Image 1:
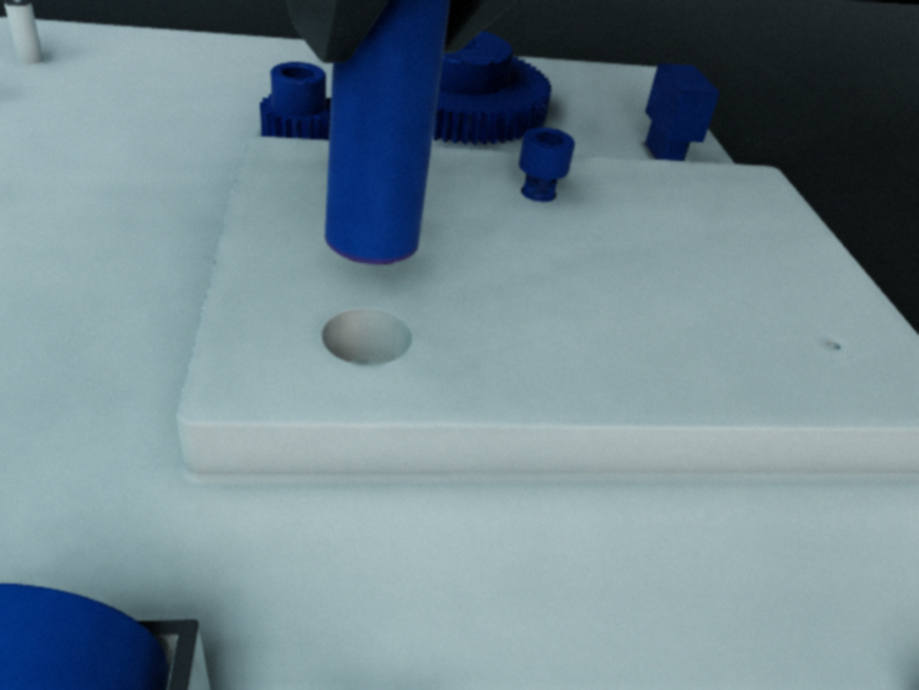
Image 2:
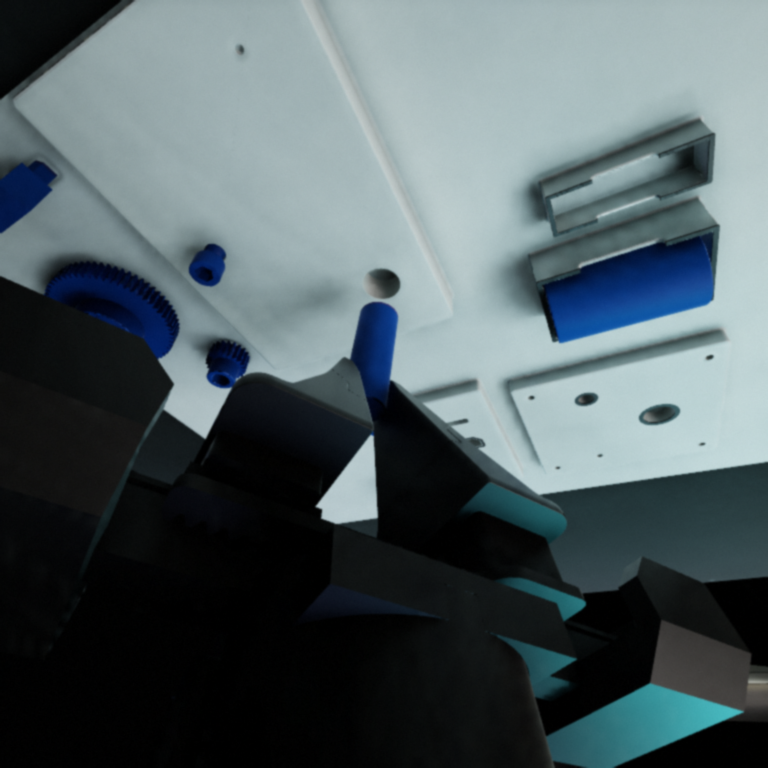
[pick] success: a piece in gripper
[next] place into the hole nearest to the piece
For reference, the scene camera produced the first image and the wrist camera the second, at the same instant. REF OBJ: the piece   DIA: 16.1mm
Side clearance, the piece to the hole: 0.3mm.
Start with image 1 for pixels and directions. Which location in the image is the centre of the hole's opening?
[367, 334]
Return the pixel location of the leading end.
[371, 241]
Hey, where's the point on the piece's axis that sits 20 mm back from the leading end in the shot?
[381, 130]
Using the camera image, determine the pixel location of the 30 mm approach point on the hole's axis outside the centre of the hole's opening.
[373, 194]
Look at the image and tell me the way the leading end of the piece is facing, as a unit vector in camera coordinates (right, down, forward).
[-0.14, 0.79, 0.60]
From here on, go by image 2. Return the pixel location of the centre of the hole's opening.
[381, 284]
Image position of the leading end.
[379, 316]
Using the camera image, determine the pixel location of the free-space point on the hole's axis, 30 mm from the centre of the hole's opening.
[377, 331]
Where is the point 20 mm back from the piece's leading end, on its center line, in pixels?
[373, 350]
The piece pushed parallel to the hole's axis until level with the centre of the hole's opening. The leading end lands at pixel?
[382, 284]
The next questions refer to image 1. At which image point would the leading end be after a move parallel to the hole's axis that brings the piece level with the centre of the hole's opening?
[367, 336]
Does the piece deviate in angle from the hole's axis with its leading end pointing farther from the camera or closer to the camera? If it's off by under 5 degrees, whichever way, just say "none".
none
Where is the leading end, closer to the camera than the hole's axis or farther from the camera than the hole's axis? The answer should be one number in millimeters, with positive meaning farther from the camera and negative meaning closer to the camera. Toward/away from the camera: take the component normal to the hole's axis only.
0
